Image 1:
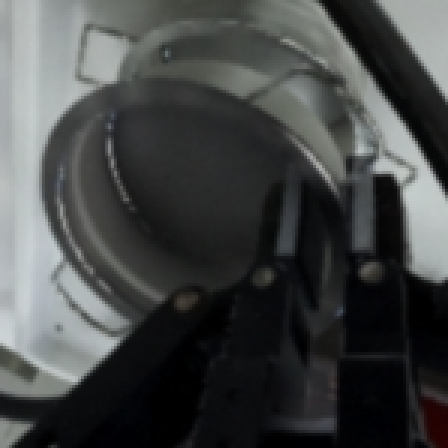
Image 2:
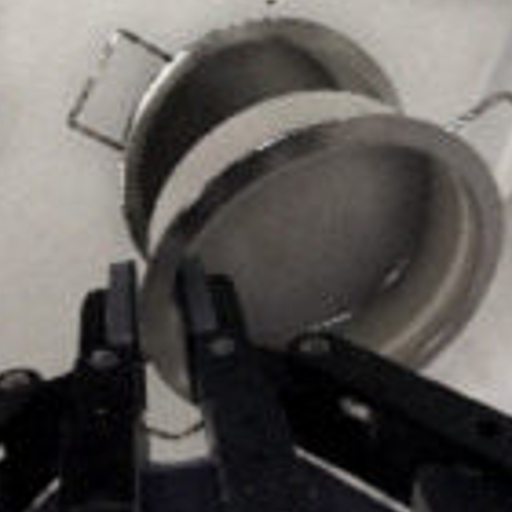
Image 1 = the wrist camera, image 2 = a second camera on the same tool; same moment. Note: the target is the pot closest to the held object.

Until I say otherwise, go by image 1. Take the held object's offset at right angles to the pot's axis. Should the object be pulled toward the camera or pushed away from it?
pushed

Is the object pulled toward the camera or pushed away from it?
pulled

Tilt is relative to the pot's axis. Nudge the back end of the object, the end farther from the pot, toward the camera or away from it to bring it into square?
Away from it

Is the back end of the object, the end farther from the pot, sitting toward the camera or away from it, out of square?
Toward the camera

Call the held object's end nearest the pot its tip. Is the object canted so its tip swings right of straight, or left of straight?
Right
